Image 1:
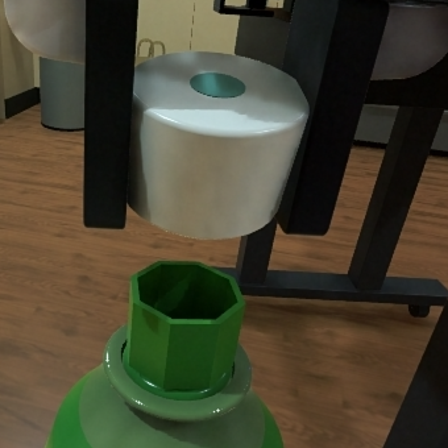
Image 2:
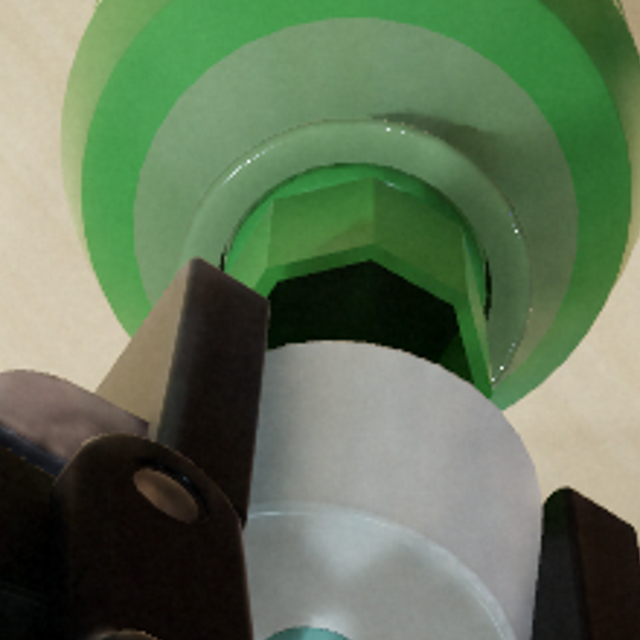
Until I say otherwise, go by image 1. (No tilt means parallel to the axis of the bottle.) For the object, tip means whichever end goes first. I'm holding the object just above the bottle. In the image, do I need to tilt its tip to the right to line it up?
Yes
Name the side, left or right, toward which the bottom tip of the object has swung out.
left
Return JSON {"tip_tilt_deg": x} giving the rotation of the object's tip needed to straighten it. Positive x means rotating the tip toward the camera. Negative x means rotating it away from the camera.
{"tip_tilt_deg": 13}
